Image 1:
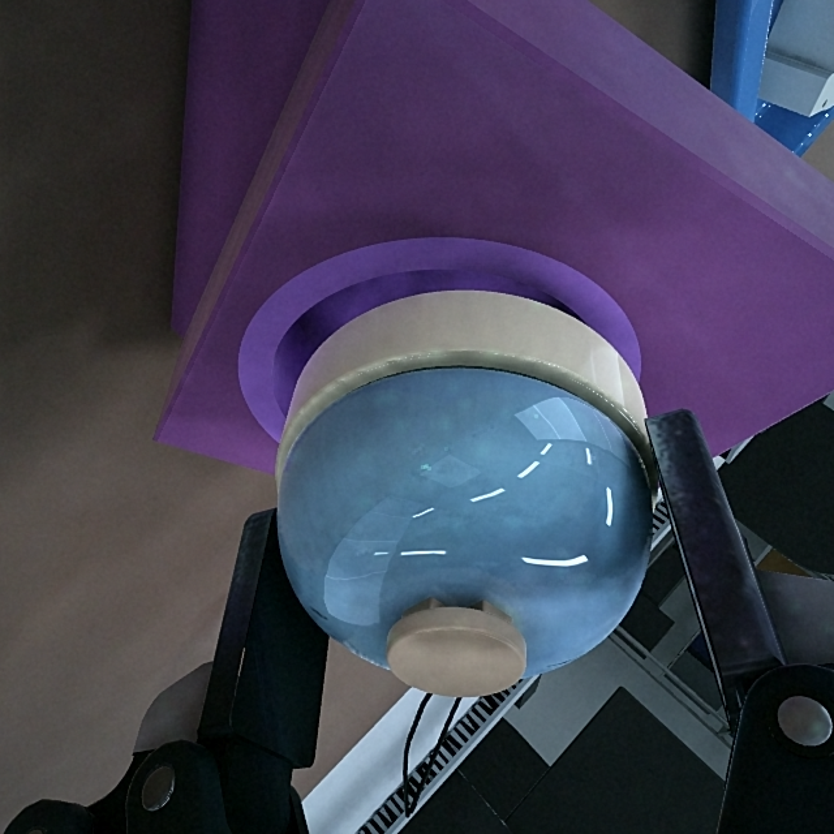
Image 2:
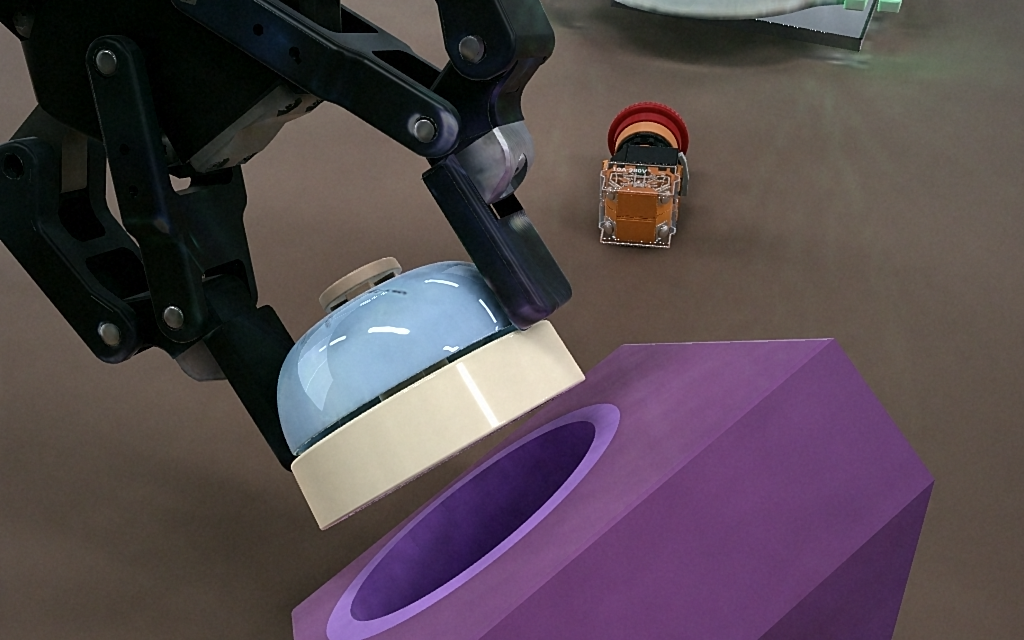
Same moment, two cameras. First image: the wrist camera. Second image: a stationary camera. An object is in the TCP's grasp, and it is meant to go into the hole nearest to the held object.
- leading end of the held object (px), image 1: [464, 442]
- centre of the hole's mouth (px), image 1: [437, 395]
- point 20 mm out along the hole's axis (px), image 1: [438, 479]
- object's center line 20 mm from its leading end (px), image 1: [460, 524]
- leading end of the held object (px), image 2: [455, 454]
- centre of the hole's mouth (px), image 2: [472, 515]
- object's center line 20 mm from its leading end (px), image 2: [411, 375]
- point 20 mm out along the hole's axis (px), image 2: [418, 445]
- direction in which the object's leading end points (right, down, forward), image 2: [0.50, 0.86, -0.09]
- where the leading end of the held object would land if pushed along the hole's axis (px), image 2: [492, 502]
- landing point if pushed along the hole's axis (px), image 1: [462, 386]

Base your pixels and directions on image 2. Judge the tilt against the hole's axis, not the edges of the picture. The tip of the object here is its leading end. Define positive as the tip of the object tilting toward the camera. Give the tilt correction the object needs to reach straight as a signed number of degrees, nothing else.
-10

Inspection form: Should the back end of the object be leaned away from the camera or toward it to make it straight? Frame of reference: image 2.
The back end should be leaned 10° toward the camera.

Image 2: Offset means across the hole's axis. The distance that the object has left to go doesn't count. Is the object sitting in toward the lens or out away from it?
in

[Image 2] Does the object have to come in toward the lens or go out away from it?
out

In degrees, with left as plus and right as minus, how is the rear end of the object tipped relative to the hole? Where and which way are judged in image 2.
-8°

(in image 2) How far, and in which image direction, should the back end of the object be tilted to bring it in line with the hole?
8° to the left

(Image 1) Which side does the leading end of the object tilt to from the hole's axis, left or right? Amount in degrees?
3° right

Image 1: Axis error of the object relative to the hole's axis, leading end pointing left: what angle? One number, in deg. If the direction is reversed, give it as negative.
-3
